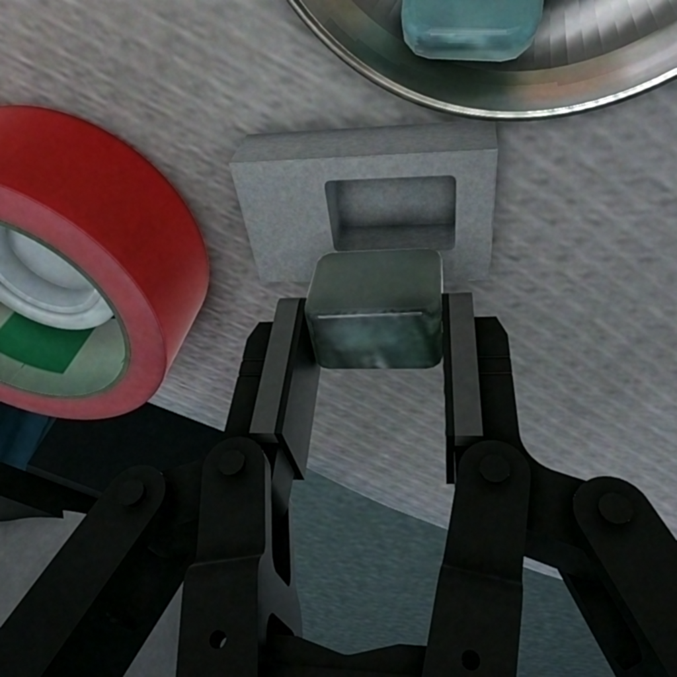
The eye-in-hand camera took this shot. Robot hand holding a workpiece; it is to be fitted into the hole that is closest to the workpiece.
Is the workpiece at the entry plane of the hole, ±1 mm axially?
no
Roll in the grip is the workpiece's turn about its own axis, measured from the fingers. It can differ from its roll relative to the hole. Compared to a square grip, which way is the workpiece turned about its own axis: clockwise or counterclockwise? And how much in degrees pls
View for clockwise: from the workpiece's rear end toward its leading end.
counterclockwise, 1°
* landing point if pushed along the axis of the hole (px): [391, 222]
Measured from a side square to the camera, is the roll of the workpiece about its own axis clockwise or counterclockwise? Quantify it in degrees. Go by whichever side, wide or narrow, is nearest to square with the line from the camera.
counterclockwise, 12°
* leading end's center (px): [382, 277]
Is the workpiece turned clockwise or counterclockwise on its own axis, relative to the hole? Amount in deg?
counterclockwise, 1°
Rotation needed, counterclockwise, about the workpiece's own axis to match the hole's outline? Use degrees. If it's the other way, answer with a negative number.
-1
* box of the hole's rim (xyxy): [323, 174, 456, 252]
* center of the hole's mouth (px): [391, 216]
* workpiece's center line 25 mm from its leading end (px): [372, 342]
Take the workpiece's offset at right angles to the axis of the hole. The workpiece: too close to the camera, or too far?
Too far
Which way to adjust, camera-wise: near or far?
Near.
